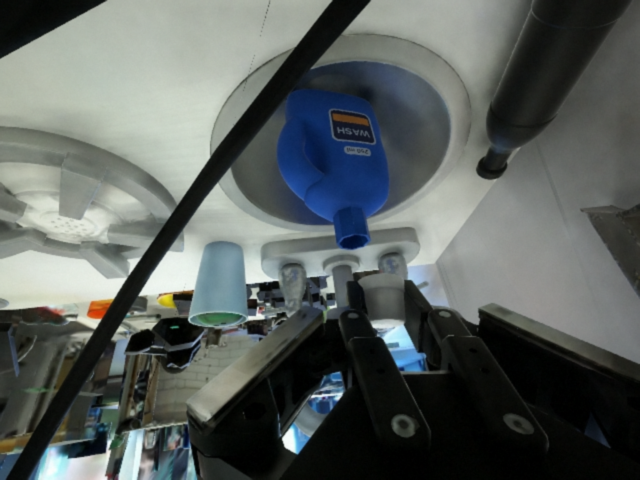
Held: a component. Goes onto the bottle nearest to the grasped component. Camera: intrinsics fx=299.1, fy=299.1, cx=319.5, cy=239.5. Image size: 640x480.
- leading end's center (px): [380, 282]
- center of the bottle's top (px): [353, 242]
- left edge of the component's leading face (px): [357, 283]
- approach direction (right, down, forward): [-0.10, -0.87, 0.49]
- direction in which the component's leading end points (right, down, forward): [0.00, -0.87, 0.49]
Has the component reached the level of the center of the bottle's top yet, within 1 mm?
no
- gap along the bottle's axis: 26 mm
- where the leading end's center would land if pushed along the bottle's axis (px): [371, 241]
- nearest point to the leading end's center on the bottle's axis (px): [361, 283]
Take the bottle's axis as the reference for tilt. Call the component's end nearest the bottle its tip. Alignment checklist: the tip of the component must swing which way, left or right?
left
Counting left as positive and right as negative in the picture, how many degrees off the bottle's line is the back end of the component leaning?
6°
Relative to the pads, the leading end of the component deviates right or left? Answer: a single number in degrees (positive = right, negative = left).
1
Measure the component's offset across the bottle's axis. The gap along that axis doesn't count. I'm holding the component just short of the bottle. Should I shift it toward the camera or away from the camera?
I should shift it toward the camera.
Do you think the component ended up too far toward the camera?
No
